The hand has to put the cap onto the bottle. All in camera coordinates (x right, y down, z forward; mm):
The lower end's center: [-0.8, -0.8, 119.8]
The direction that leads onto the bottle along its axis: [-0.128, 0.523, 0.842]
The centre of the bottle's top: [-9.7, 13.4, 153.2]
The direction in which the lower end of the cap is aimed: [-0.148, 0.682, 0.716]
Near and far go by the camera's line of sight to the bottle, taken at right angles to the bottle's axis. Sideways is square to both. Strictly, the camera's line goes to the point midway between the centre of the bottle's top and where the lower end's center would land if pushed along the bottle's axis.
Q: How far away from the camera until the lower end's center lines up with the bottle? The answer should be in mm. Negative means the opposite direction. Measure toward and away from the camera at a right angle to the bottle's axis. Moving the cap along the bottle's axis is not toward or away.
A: 4.9

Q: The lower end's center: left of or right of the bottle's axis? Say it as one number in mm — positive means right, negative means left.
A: 5.0

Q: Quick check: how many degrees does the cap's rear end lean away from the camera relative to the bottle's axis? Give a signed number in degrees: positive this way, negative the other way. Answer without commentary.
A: 12
